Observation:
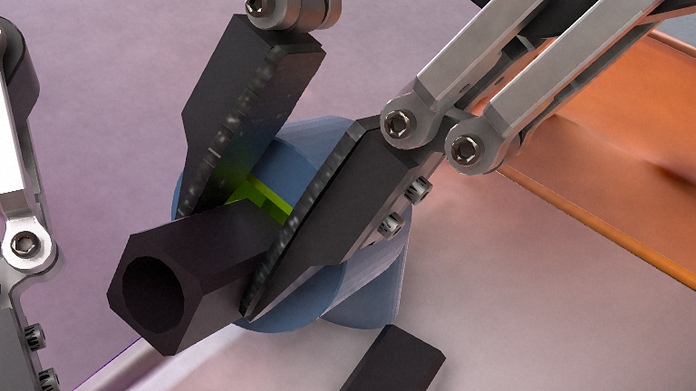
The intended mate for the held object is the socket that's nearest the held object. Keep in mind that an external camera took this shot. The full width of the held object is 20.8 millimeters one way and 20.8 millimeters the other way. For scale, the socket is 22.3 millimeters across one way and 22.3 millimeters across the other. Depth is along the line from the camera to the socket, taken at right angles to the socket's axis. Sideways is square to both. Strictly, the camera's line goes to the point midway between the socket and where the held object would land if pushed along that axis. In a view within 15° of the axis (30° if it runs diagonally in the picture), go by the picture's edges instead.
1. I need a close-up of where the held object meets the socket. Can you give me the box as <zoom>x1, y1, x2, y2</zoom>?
<zoom>90, 80, 390, 380</zoom>
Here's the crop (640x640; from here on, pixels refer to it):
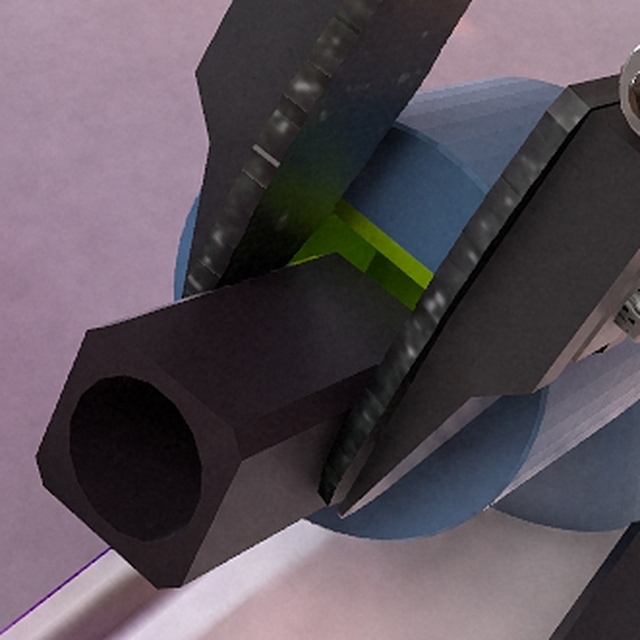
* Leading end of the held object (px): (362, 358)
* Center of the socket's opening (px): (348, 331)
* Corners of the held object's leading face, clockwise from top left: (333, 243), (460, 342), (391, 471), (271, 372)
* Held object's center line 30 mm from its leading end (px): (194, 432)
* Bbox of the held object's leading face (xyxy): [271, 243, 460, 471]
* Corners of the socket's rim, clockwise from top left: (321, 202), (461, 319), (374, 458), (243, 343)
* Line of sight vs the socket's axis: 36°
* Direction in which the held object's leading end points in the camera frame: [0.46, -0.19, 0.87]
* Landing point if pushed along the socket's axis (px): (369, 355)

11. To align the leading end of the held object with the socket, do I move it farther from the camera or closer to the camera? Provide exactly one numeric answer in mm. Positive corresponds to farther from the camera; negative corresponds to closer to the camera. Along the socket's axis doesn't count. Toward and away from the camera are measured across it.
+1.5

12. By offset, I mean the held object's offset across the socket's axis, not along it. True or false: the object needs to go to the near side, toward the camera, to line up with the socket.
False

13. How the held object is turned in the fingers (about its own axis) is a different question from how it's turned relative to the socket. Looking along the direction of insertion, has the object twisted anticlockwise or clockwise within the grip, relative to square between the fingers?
anticlockwise

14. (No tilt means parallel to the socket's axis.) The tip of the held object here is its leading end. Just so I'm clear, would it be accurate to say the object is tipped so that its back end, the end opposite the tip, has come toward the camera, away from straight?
No

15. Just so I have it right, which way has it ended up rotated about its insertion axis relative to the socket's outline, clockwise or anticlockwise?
Anticlockwise

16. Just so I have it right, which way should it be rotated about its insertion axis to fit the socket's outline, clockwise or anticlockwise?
Clockwise

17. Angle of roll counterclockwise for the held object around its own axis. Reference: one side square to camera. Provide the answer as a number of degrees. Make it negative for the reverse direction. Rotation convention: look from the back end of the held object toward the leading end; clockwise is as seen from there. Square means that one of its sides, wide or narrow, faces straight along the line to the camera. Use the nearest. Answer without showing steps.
+33

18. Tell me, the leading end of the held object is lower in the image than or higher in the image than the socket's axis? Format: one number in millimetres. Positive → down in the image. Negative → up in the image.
+3.6
